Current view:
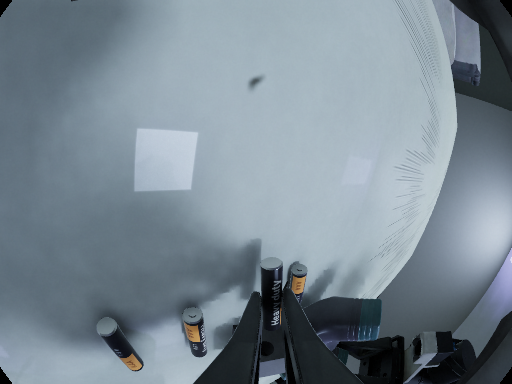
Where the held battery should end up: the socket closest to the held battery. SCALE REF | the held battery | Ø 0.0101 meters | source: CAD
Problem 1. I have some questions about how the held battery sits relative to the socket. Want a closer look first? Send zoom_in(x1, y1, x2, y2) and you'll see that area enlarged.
zoom_in(220, 260, 340, 380)
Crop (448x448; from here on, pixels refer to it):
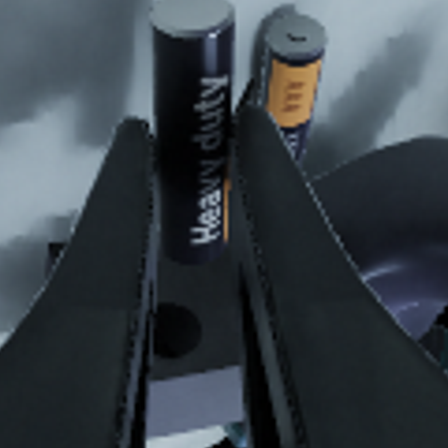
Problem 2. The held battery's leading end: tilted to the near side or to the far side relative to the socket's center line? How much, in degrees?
4 degrees to the near side
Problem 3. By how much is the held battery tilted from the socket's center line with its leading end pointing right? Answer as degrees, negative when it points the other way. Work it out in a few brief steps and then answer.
Leading end at [192, 246]
30 mm back along its center line: [192, 100]
If it were straight, that would be at [234, 120]
The difference has a component of 46.2 px left
At about 7.96 px/mm, that's 46.2 / 7.96 = 5.8 mm
Its tail end leans asin(5.8 / 30) = 11° that way, so its leading end points right
Final answer: 11
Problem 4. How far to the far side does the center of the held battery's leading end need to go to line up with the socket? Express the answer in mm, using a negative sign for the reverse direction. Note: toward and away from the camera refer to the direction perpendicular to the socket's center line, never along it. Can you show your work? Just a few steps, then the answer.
Leading end at [192, 246], socket at [169, 330]
Gap along the axis ≈ 19.4 mm
Pushed straight in, it lands at [171, 303]
Its miss has a component of 25.7 px to the far side
Scale that way ≈ 5.04 px/mm
Offset = 25.7 / 5.04 = 5.1 mm
Final answer: -5.1
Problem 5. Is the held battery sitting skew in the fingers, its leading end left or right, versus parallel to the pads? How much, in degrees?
0 degrees
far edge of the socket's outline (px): [178, 304]
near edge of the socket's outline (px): [159, 356]
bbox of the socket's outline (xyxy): [136, 303, 201, 357]
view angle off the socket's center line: 28 degrees
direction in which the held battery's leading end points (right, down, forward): [0.04, 0.97, 0.26]
